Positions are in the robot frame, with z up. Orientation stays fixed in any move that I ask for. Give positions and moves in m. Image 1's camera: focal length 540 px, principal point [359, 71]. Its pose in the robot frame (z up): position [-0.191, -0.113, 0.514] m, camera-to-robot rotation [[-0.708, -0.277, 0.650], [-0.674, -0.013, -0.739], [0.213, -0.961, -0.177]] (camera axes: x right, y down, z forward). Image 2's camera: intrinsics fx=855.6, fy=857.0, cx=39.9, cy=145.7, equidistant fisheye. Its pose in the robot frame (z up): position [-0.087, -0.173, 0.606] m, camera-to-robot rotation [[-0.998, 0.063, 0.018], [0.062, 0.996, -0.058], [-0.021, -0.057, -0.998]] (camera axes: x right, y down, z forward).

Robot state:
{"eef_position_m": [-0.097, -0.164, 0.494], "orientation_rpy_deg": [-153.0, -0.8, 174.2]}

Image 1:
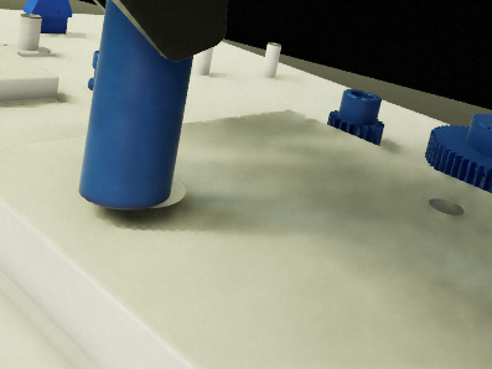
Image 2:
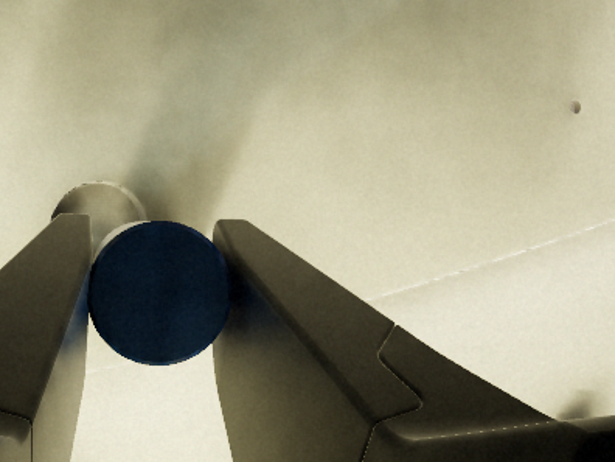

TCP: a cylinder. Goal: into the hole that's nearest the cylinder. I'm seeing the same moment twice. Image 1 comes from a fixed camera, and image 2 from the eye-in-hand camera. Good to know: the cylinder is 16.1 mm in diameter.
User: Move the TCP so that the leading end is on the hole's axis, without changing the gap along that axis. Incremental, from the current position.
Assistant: [0.006, -0.007, 0.000]
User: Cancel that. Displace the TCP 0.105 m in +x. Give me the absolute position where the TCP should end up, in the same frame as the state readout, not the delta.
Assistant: [0.008, -0.164, 0.494]
